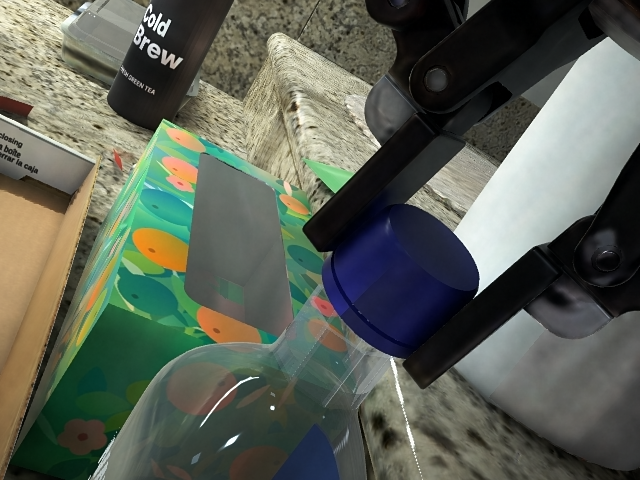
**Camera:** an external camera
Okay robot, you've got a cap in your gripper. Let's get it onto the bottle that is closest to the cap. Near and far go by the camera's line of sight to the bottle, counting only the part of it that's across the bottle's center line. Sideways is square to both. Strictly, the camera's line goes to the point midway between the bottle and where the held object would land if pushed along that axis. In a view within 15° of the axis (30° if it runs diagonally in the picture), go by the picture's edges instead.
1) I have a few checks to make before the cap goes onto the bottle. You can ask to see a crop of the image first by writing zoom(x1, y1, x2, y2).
zoom(230, 190, 460, 420)
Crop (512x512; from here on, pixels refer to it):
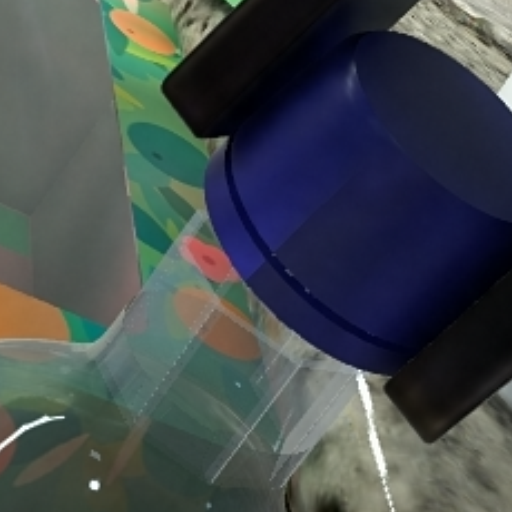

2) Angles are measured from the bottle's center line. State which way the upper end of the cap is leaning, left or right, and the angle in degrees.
Right, 7 degrees

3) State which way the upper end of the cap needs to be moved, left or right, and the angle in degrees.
Left, 7 degrees

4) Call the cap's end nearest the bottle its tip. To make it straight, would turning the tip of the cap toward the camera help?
Yes

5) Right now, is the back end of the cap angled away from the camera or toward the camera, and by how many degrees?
Toward the camera, 9 degrees

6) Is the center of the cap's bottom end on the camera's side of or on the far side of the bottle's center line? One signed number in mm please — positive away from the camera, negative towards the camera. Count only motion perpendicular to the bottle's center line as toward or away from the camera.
1.8

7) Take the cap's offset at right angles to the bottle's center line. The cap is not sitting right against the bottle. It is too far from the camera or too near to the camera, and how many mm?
Too far from the camera, by 1.8 mm.
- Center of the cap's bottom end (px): (323, 255)
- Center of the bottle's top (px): (281, 290)
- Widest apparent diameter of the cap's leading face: 304 px
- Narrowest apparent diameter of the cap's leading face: 156 px
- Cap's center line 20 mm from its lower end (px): (445, 132)
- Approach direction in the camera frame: [-0.51, 0.78, 0.36]
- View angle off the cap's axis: 58°
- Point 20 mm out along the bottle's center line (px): (387, 144)
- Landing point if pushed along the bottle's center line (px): (296, 292)
